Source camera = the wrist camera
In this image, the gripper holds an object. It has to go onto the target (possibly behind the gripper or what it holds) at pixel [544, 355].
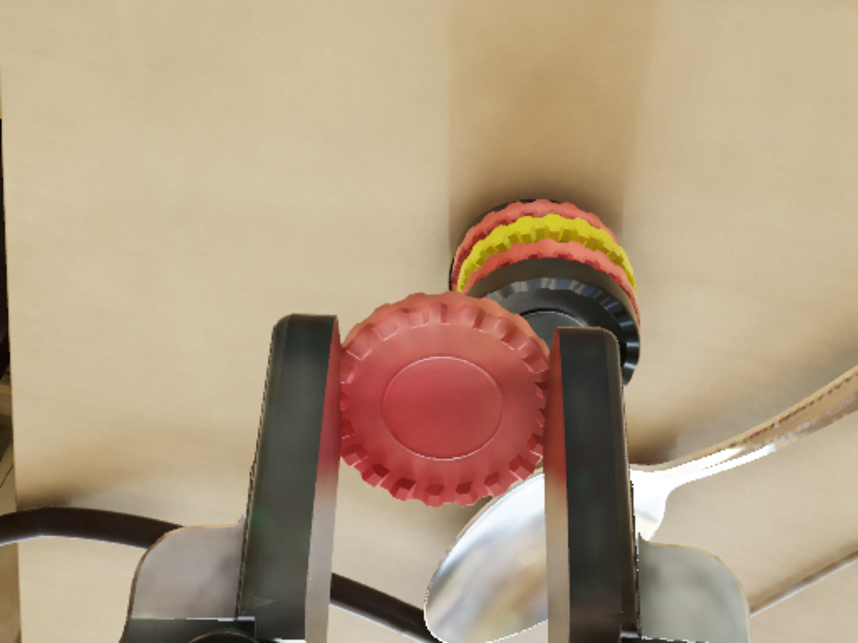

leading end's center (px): (443, 393)
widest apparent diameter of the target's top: 191 px
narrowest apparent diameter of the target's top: 149 px
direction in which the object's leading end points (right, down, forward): [0.03, -0.46, 0.89]
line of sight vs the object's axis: 32°
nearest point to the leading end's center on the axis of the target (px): (552, 467)
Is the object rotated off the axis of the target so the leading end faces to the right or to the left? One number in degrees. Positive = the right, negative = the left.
-2
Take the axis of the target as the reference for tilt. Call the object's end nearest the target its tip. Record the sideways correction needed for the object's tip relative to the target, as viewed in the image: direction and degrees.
Right, 2°
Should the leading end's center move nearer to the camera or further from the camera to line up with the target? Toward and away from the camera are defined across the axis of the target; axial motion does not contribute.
further
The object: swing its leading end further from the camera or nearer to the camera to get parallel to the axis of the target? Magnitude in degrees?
nearer, 9°
